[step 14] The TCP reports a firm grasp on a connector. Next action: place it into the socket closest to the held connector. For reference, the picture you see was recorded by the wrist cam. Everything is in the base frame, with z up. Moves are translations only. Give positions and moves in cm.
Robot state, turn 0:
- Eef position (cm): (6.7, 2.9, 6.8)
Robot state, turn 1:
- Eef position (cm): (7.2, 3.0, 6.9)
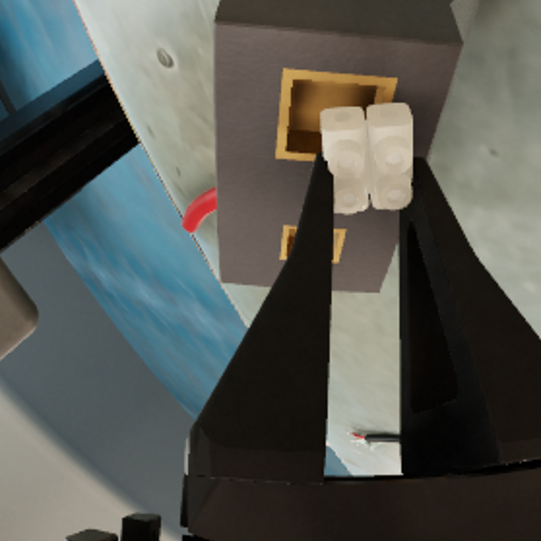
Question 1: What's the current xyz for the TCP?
(7.2, 3.0, 6.9)
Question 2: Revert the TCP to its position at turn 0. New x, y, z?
(6.7, 2.9, 6.8)
